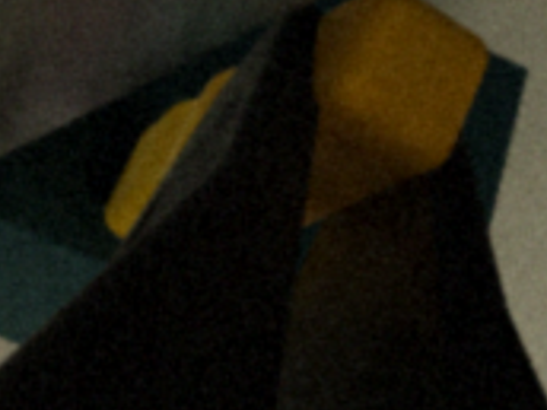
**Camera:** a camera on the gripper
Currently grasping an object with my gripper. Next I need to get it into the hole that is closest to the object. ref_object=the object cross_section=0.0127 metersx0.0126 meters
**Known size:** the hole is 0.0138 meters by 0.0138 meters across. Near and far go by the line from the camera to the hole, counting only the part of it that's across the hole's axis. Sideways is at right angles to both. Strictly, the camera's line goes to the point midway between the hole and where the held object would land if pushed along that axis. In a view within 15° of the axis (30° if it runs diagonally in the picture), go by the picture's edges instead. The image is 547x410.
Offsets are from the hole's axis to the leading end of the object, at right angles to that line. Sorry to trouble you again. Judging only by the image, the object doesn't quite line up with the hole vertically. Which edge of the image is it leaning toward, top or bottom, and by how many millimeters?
Bottom, 4.4 mm
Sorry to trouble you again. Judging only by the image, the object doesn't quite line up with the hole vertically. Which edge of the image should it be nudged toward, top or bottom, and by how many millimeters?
Top, 4.4 mm
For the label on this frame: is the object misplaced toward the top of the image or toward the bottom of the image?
Bottom
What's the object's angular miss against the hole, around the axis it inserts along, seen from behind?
8 degrees clockwise
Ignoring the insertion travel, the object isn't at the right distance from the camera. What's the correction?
Move it farther from the camera.
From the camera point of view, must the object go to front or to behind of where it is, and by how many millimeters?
To behind, 3.7 mm
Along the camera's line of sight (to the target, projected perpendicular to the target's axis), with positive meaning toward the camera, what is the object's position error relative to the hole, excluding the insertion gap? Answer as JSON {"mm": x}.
{"mm": 3.7}
